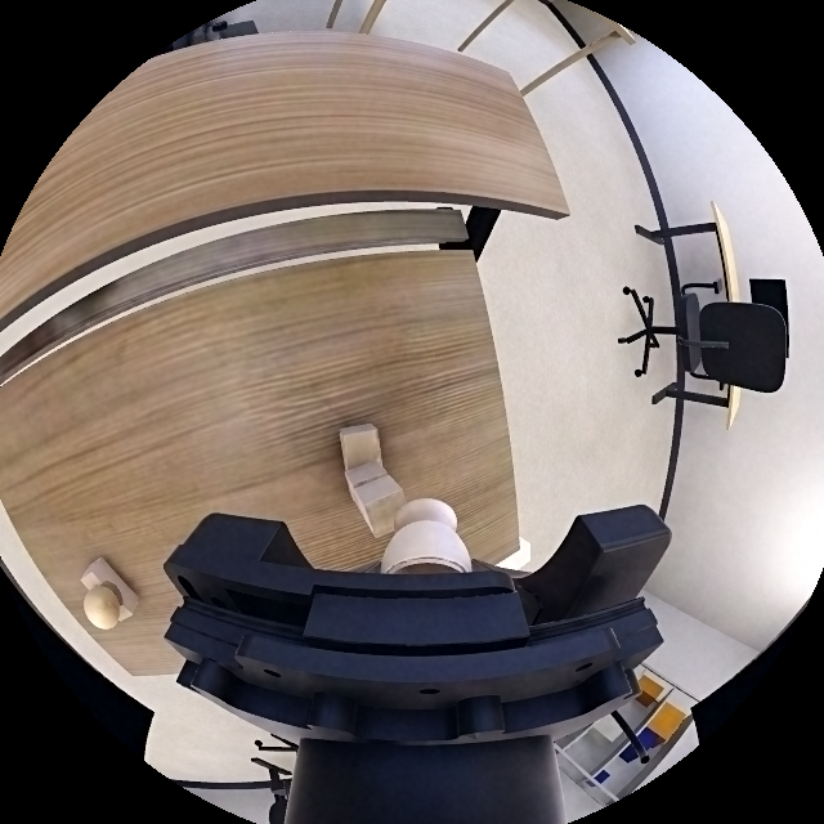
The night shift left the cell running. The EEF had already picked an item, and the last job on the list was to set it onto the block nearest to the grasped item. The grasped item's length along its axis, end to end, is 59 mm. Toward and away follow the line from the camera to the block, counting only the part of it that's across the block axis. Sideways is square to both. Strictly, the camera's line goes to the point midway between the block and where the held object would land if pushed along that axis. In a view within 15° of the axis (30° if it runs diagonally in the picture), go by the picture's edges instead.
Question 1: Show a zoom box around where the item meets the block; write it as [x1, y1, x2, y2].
[320, 430, 510, 620]
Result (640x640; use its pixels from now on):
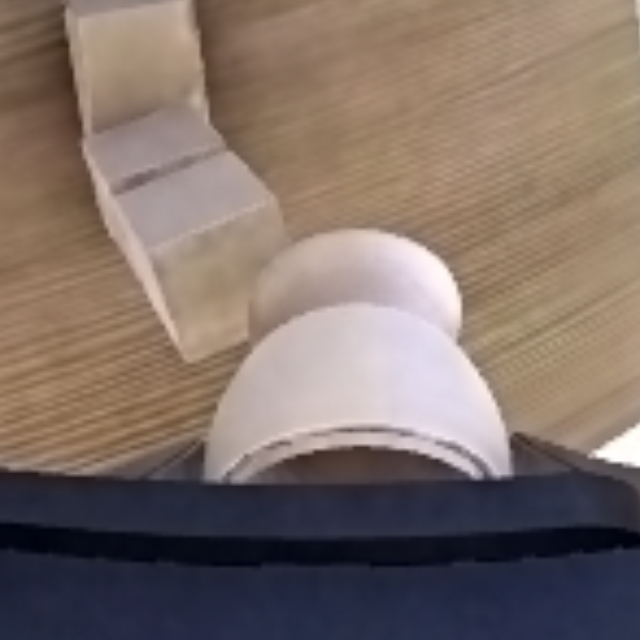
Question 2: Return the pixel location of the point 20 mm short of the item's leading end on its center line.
(355, 381)
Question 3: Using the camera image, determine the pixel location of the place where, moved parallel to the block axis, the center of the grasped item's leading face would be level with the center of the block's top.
(310, 269)
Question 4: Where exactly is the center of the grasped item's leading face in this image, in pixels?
(354, 316)
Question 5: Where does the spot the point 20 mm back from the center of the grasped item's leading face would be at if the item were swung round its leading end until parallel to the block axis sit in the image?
(404, 367)
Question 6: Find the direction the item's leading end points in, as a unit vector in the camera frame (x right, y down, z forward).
[0.02, -0.26, 0.97]
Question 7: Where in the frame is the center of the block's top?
(232, 285)
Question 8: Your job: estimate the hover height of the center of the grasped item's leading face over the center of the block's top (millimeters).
20.9
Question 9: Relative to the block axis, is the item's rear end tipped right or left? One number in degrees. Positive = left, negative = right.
24
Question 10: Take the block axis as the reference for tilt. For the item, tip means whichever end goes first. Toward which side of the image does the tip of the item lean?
Right
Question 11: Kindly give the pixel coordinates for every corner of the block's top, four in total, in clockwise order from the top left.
(144, 254), (279, 198), (313, 311), (188, 367)
